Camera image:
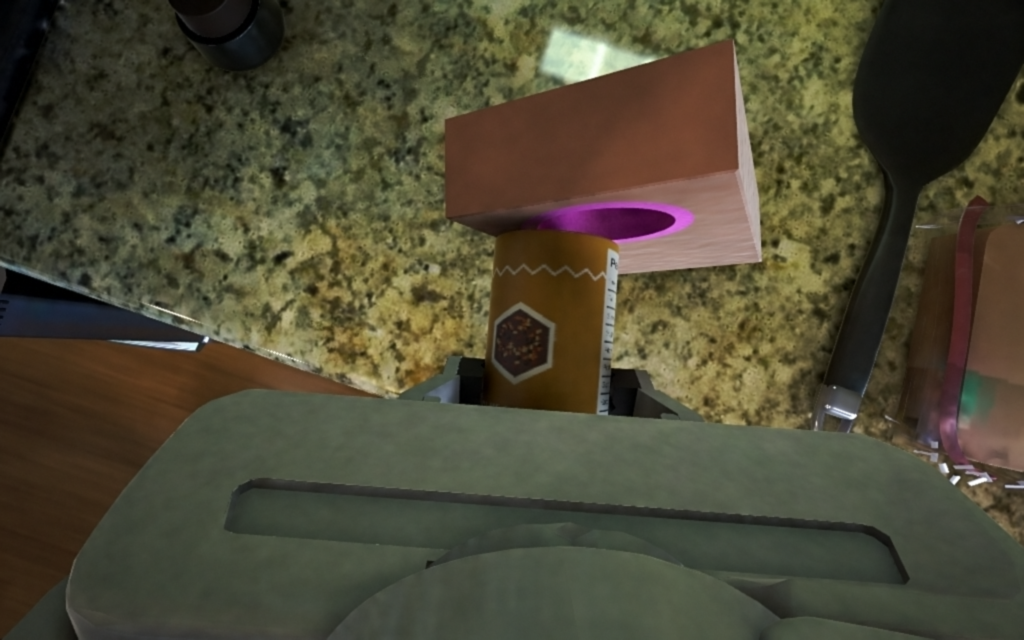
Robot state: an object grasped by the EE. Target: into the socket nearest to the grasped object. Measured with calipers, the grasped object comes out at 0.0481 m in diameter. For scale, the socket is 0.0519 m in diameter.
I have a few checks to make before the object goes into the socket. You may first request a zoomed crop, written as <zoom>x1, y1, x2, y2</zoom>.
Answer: <zoom>360, 150, 780, 570</zoom>
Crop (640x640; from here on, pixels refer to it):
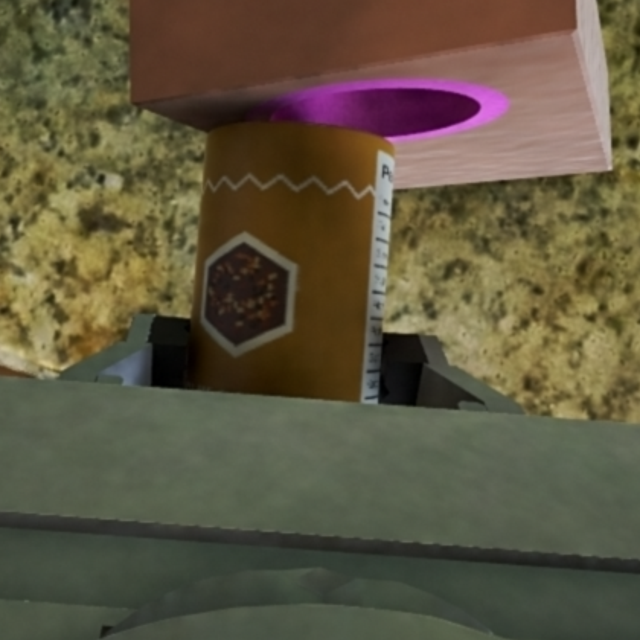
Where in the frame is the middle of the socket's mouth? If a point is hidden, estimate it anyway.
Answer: (373, 116)
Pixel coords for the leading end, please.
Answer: (299, 144)
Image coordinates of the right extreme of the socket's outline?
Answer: (479, 111)
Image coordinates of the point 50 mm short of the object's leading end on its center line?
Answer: (284, 339)
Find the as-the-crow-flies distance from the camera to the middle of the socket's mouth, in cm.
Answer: 20.1 cm
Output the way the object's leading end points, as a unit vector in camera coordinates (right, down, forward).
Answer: [0.08, -0.99, 0.06]
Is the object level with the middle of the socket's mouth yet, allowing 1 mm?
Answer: No
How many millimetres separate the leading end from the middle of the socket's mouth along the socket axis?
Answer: 6.0 mm
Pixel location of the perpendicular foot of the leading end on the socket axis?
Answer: (373, 140)
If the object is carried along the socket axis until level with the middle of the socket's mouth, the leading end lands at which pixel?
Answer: (299, 120)
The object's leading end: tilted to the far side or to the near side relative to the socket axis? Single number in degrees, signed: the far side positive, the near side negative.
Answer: 1
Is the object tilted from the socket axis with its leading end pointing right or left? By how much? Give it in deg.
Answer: Right, 5°
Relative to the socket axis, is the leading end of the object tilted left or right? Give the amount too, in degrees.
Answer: Right, 5°
